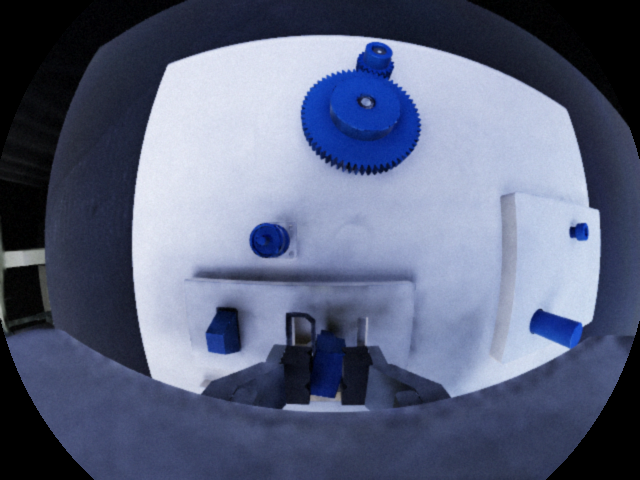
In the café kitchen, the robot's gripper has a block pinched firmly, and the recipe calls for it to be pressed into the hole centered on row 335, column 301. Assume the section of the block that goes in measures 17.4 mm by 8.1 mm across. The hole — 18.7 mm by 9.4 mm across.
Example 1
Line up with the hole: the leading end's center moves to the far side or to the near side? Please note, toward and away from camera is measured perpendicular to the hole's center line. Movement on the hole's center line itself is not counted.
near side

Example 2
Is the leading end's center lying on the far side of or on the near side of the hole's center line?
far side

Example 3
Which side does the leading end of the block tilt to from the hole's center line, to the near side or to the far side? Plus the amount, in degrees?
far side, 1 degree

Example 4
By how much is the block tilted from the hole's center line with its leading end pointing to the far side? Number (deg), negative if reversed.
+1

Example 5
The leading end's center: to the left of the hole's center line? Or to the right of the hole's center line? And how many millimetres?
right, 12 mm

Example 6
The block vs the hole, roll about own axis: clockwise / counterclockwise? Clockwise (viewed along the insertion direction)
clockwise

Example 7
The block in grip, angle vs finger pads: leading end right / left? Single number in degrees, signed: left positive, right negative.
0

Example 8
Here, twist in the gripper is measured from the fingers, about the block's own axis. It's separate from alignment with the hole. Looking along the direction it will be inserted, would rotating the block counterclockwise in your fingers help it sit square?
Yes

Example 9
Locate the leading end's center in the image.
[326, 347]

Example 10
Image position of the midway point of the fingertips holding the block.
[326, 360]

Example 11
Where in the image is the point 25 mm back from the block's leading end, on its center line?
[325, 375]

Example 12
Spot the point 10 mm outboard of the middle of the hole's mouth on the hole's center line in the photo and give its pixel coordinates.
[299, 344]

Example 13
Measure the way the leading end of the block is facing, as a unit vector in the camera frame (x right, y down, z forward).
[0.03, 0.03, 1.00]

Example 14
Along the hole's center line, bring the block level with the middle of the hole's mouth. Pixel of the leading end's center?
[325, 345]

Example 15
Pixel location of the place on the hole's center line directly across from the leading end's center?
[301, 337]
